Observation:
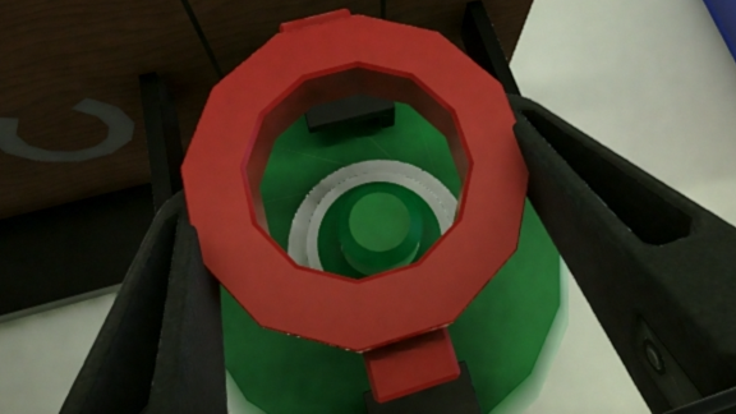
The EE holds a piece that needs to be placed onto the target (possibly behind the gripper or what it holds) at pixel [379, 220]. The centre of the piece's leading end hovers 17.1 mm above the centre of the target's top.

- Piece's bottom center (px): [360, 186]
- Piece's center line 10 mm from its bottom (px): [358, 171]
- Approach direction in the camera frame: [-0.03, 0.41, 0.91]
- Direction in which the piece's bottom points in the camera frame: [-0.02, 0.36, 0.93]
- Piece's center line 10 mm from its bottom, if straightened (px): [359, 168]
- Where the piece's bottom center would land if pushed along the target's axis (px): [363, 211]
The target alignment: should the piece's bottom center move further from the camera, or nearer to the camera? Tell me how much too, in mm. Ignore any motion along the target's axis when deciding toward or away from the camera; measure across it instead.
Nearer, 2.5 mm
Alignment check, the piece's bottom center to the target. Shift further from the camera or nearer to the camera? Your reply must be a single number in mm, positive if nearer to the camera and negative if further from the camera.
2.5
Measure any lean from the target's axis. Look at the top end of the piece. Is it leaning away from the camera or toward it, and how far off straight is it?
Toward the camera, 3 degrees
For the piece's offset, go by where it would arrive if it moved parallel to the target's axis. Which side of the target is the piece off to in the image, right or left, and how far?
Left, 3.7 mm
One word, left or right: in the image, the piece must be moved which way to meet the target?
right
